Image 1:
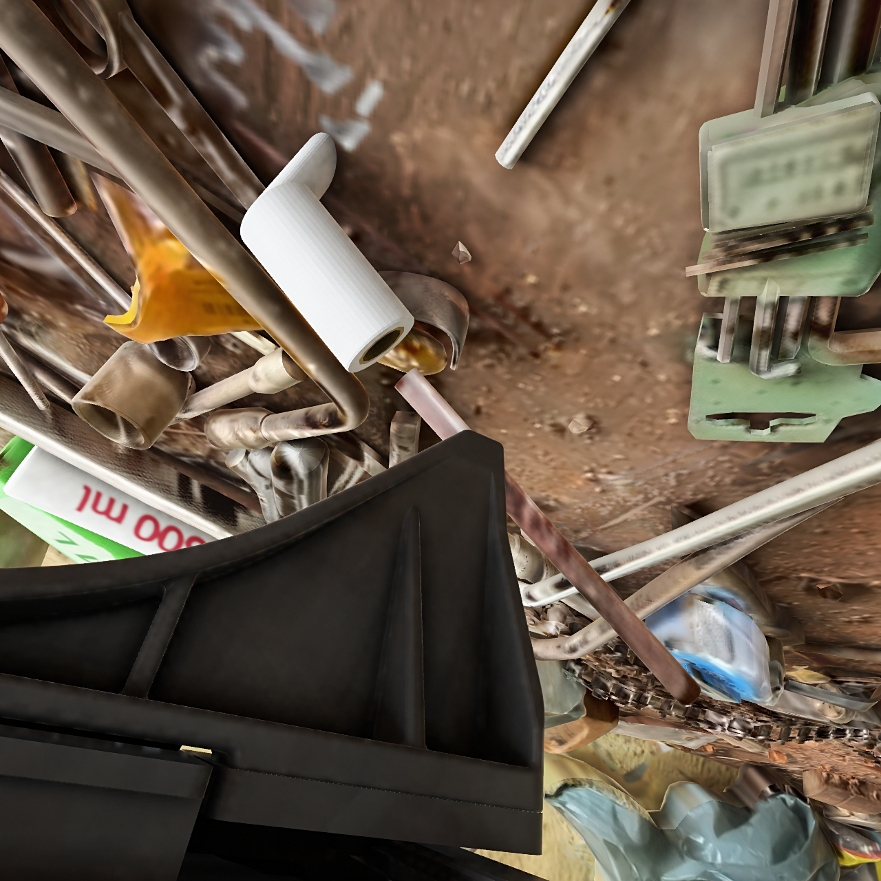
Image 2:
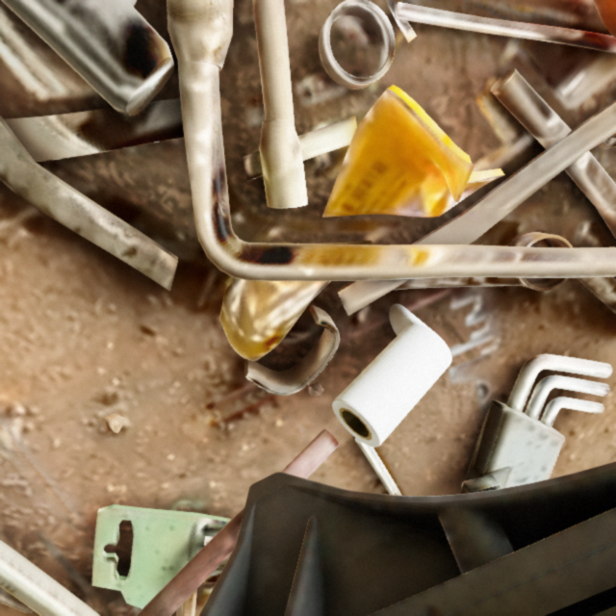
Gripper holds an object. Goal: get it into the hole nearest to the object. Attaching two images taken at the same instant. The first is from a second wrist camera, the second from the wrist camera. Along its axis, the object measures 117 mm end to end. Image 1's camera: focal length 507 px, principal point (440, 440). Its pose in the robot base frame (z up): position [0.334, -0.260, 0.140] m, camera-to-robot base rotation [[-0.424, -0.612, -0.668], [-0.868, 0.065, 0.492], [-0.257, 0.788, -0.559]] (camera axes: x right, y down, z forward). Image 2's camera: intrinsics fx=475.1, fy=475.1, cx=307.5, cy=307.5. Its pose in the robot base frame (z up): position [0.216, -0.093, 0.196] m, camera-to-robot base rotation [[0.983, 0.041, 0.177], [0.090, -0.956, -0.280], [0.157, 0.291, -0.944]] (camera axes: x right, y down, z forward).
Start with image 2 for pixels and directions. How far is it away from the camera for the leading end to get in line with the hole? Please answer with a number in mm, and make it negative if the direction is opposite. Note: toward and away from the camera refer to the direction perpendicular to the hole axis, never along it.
0.2

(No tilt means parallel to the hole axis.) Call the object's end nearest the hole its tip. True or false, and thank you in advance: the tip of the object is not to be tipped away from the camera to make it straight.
False

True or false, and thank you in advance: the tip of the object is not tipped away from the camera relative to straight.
True

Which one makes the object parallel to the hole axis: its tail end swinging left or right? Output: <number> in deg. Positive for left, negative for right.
-1

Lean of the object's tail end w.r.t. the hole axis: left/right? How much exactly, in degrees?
left, 1°

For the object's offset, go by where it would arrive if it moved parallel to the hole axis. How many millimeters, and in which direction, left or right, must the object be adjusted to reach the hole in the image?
3.1 mm, right

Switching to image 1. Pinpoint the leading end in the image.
(405, 377)

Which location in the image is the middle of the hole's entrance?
(381, 345)

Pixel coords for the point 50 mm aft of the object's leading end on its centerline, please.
(526, 512)

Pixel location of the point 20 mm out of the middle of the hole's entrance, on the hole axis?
(428, 403)

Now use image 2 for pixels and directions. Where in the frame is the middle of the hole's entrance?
(355, 424)

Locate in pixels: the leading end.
(331, 437)

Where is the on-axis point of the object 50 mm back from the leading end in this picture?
(222, 547)

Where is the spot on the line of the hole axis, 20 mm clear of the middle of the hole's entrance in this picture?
(318, 463)

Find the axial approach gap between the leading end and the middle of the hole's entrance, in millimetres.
10.1 mm

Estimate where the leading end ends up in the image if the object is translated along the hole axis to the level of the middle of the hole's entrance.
(349, 417)

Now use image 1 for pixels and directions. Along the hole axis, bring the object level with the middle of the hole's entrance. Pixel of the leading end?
(382, 349)
